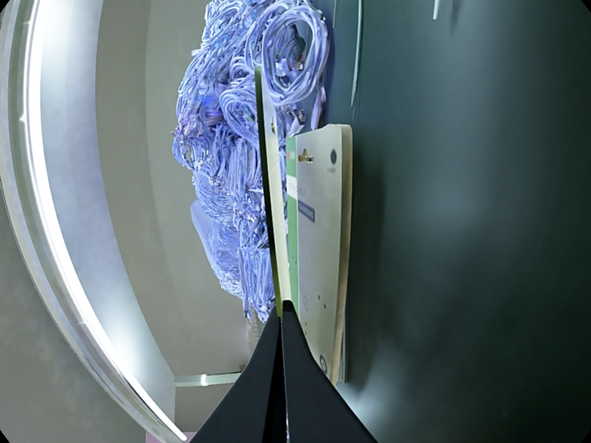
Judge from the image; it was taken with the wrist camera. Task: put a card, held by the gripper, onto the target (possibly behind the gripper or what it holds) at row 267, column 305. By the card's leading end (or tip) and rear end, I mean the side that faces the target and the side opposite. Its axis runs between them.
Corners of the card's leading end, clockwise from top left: (260, 56), (275, 112), (295, 335), (299, 436)
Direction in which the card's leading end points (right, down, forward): [1.00, -0.08, 0.01]

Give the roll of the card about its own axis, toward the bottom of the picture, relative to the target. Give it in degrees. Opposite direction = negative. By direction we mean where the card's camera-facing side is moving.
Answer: -1

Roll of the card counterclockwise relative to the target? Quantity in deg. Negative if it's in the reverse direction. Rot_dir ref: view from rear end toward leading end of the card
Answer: 1

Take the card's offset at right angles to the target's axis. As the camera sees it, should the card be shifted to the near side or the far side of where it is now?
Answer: the far side
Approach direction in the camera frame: [0.97, -0.09, 0.25]

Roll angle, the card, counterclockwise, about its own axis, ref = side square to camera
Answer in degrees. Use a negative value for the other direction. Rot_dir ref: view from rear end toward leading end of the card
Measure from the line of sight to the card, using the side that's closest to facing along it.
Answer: -26

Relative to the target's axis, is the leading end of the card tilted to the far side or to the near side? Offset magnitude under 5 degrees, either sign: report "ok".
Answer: Near side

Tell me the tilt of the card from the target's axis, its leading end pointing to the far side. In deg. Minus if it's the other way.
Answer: -13
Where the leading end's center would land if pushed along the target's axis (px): (319, 265)
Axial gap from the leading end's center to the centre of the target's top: 19.7 mm
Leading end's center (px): (285, 269)
